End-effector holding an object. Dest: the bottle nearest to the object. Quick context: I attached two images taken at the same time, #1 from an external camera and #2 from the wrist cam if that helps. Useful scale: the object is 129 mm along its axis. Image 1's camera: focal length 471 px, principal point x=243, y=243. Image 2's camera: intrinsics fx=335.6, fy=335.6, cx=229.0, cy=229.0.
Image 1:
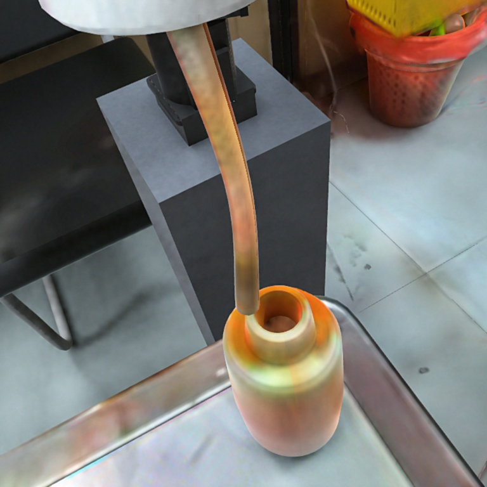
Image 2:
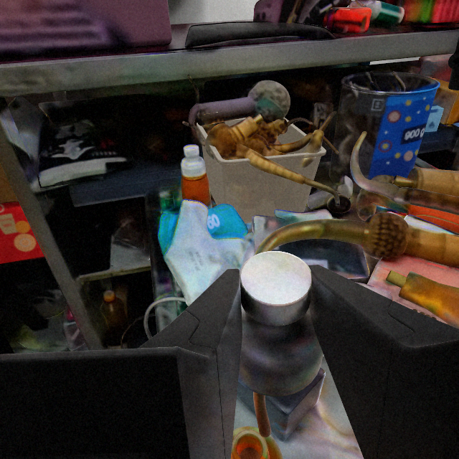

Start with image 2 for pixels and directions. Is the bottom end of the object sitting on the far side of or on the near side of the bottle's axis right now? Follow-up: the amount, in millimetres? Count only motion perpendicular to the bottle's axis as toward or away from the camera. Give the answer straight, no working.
4 mm to the far side

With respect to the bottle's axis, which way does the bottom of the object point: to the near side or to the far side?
far side

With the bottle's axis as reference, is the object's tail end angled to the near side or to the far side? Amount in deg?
5° to the near side

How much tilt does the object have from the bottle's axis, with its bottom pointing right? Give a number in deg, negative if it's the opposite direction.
0

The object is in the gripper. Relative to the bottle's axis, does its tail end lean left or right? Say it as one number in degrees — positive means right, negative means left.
0
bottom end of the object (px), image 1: x=248, y=306
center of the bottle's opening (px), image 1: x=277, y=311
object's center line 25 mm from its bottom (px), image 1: x=236, y=251
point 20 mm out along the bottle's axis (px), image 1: x=273, y=278
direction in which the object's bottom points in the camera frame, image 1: [0.12, 0.64, 0.76]
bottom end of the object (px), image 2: x=265, y=431
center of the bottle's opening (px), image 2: x=249, y=447
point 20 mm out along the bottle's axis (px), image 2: x=249, y=431
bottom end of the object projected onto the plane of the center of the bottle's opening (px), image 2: x=264, y=441
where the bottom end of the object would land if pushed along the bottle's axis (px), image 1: x=253, y=327
